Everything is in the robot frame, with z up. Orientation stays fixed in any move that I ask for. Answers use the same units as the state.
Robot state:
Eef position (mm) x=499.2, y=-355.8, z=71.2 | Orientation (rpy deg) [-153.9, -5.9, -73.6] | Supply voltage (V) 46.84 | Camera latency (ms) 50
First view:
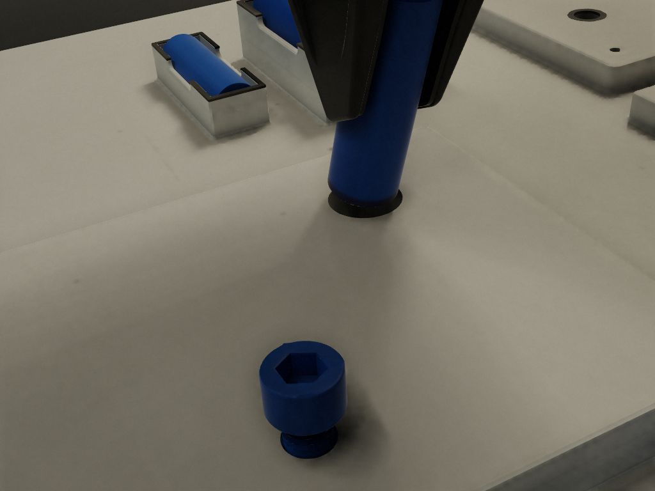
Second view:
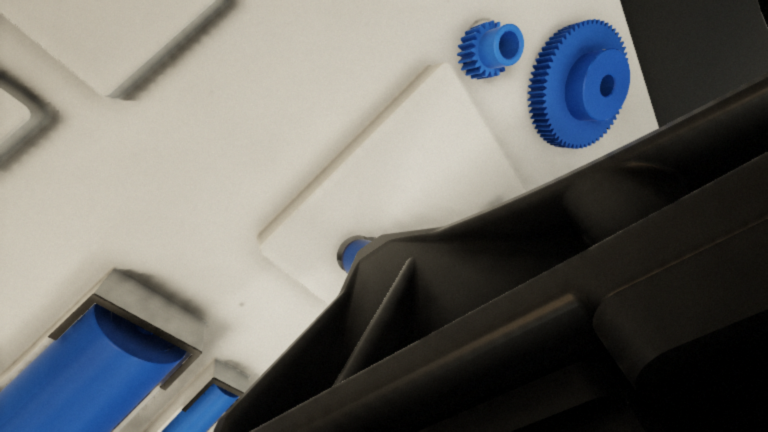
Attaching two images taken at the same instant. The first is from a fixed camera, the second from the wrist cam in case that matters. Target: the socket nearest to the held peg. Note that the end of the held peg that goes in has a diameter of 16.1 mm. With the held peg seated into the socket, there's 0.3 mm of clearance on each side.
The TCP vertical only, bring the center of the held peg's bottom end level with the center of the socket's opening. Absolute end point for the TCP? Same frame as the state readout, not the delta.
x=499.2, y=-355.8, z=68.0
